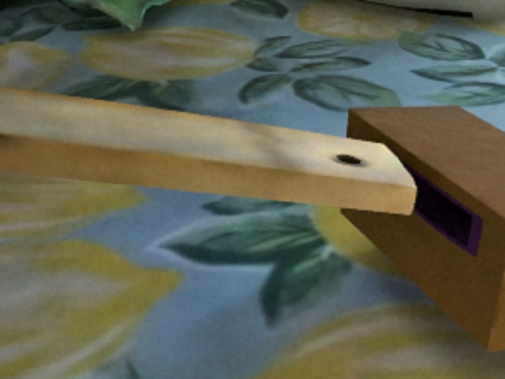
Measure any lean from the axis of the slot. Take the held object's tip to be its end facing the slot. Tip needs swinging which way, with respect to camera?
Away from the camera.
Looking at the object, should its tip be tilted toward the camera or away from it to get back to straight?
away
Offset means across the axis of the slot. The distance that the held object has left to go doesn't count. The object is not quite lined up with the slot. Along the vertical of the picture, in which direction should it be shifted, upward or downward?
Downward
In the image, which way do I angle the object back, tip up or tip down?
Tip up
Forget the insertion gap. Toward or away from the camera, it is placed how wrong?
Too far away from the camera
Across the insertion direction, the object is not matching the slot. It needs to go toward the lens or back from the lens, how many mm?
Toward the lens, 4 mm.
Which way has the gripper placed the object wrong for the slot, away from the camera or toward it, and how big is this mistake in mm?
Away from the camera, 4 mm.
